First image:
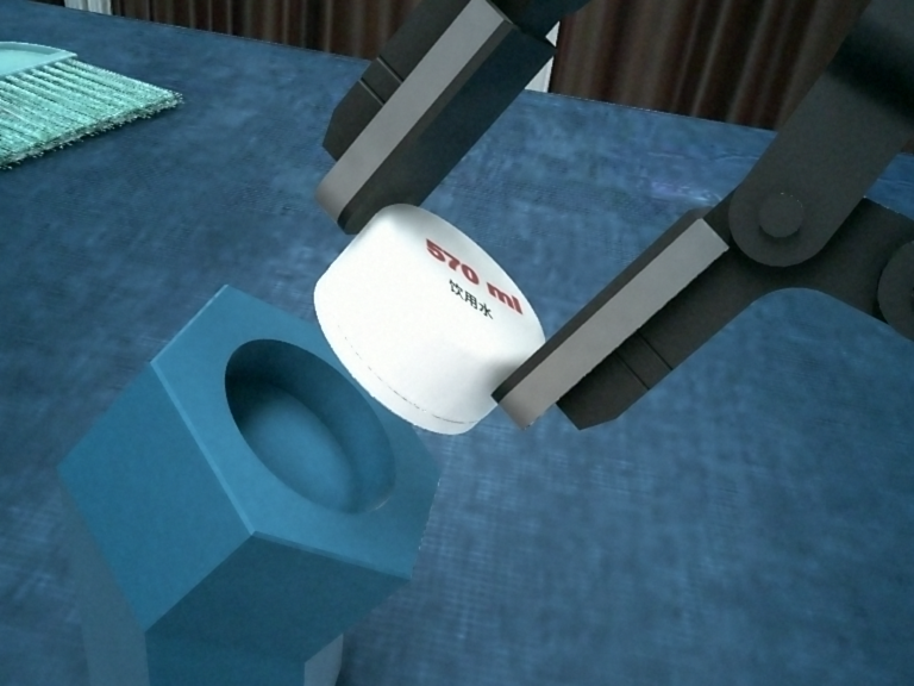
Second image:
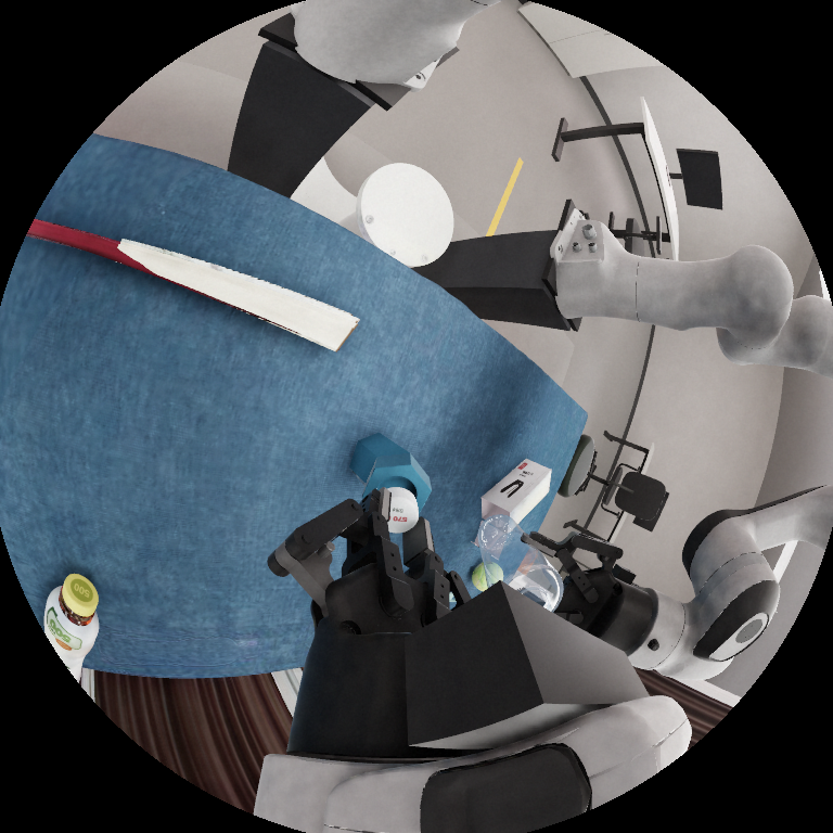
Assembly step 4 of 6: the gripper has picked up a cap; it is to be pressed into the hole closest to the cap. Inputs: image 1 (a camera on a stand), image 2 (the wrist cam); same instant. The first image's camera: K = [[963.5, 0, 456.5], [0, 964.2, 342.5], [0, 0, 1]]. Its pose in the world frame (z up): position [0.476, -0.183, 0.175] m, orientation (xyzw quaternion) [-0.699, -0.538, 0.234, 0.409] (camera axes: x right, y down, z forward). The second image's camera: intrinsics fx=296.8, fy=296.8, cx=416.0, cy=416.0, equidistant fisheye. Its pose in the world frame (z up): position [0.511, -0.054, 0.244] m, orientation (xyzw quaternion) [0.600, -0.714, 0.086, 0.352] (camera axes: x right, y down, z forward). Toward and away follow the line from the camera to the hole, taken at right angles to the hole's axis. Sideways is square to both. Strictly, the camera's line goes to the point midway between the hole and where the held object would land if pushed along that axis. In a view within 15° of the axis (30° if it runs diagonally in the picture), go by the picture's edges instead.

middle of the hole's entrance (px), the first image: (315, 422)
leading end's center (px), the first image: (397, 352)
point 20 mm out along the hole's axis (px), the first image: (393, 348)
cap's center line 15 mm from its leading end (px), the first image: (461, 287)
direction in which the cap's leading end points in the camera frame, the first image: [-0.66, 0.64, 0.40]
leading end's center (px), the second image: (396, 504)
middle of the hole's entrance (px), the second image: (396, 494)
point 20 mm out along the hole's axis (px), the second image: (396, 506)
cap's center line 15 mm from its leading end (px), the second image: (396, 515)
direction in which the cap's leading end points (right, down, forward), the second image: [-0.06, -0.25, 0.97]
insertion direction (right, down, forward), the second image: [-0.04, -0.22, 0.97]
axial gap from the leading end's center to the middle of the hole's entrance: 20.9 mm
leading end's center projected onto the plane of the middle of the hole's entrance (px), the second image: (396, 492)
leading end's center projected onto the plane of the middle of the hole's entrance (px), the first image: (314, 430)
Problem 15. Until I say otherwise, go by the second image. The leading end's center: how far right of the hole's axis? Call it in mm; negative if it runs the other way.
0.2
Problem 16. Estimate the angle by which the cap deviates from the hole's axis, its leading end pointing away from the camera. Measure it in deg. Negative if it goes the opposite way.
-2
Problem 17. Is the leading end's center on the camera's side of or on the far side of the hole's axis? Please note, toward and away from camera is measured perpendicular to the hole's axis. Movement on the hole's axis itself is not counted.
camera's side
